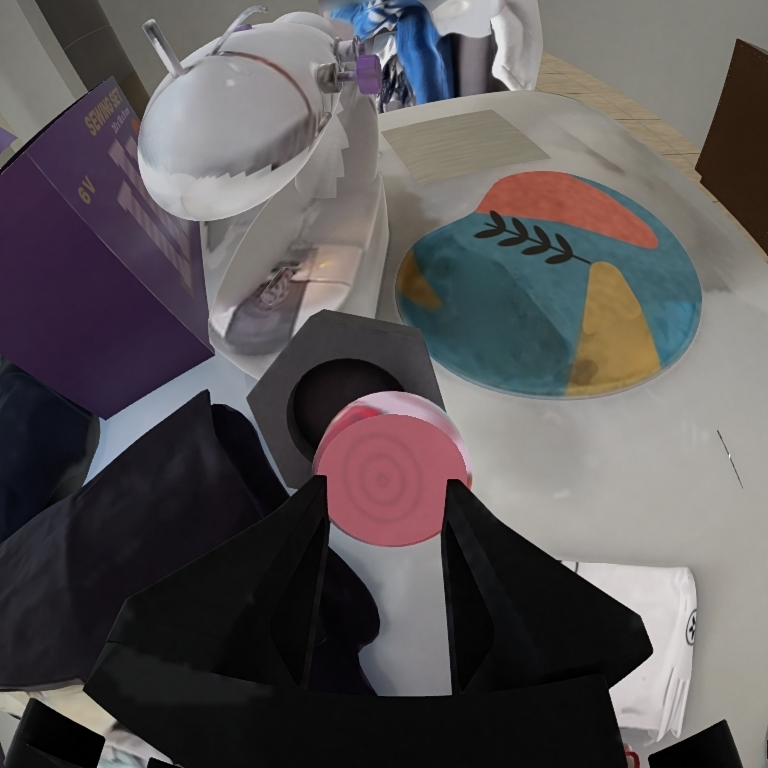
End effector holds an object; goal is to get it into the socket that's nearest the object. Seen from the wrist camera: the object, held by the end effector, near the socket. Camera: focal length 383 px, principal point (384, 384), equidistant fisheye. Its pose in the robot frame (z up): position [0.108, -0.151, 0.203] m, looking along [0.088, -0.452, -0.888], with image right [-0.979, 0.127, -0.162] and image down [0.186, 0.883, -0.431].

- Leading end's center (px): (392, 459)
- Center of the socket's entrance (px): (348, 421)
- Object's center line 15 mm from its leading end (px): (392, 480)
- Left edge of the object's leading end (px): (321, 447)
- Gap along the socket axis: 19 mm
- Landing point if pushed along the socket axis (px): (392, 434)
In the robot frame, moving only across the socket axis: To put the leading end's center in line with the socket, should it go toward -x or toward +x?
+x
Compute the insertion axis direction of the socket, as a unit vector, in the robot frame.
[0.00, -0.68, -0.73]
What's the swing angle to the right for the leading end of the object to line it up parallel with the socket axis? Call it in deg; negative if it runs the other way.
0
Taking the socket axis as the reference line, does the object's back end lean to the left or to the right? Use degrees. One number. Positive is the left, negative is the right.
0
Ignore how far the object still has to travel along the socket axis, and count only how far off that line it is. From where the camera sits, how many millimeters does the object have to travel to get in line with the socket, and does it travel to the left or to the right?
17 mm, to the left
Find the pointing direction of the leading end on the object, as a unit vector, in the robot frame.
[0.02, -0.65, -0.76]
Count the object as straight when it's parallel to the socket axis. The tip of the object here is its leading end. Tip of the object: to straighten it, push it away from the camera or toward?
Toward
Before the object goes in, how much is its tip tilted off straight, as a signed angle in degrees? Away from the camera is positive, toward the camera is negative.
+3°
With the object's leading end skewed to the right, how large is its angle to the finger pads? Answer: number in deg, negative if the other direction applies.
0
